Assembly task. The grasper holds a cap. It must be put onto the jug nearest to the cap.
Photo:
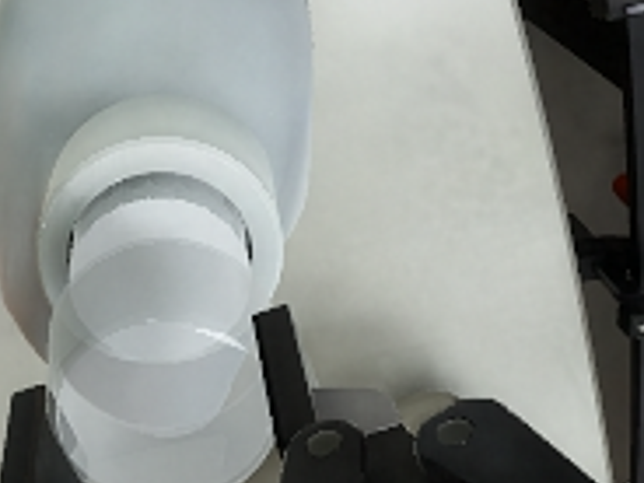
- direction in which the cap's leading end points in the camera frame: [-0.05, -0.55, 0.83]
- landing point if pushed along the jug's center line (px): (160, 282)
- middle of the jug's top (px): (159, 283)
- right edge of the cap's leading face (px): (278, 333)
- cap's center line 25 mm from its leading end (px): (166, 416)
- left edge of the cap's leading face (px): (47, 343)
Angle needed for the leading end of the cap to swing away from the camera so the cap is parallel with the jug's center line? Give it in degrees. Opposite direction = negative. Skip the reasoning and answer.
2.9
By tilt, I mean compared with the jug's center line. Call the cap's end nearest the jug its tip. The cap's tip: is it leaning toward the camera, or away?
toward
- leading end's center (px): (162, 338)
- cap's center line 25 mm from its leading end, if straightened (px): (165, 411)
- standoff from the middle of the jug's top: 24 mm
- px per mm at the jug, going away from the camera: 4.1
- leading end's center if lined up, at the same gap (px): (162, 339)
